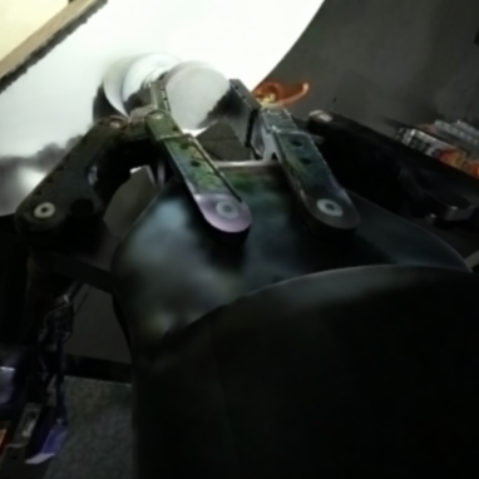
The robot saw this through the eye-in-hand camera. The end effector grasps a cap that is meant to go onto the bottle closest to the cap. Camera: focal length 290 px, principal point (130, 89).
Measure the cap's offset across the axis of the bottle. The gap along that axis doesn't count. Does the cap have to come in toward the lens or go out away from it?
in

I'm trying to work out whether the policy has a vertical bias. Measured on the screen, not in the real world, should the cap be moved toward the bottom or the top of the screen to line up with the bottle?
Bottom

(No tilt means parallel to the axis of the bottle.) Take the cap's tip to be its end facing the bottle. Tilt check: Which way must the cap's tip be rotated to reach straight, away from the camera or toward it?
The tip must be rotated 10° toward the camera.

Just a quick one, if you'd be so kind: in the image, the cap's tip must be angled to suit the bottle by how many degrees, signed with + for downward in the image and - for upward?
+21°
